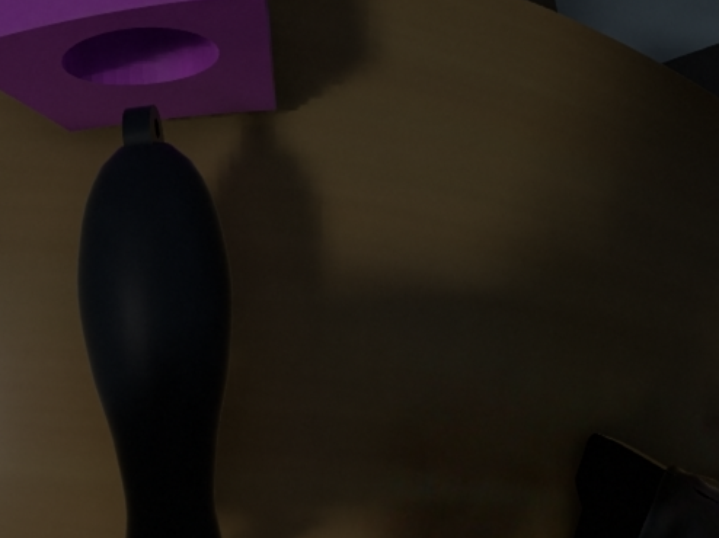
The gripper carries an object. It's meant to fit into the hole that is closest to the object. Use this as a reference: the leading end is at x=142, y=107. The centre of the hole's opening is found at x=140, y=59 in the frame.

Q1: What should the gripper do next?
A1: It's lined up and straight, so slide it straight in.

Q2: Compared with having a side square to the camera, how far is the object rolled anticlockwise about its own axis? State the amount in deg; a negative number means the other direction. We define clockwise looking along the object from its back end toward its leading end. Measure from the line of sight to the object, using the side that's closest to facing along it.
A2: 13

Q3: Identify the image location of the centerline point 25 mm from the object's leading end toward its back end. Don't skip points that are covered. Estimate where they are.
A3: x=151, y=238

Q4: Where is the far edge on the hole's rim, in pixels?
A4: x=141, y=84

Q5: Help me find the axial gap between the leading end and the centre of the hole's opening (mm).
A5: 10 mm

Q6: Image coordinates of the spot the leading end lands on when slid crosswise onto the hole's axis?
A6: x=143, y=107

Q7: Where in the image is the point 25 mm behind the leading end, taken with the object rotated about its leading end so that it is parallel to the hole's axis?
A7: x=150, y=238

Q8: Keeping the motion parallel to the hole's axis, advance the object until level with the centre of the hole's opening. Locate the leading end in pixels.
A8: x=139, y=58
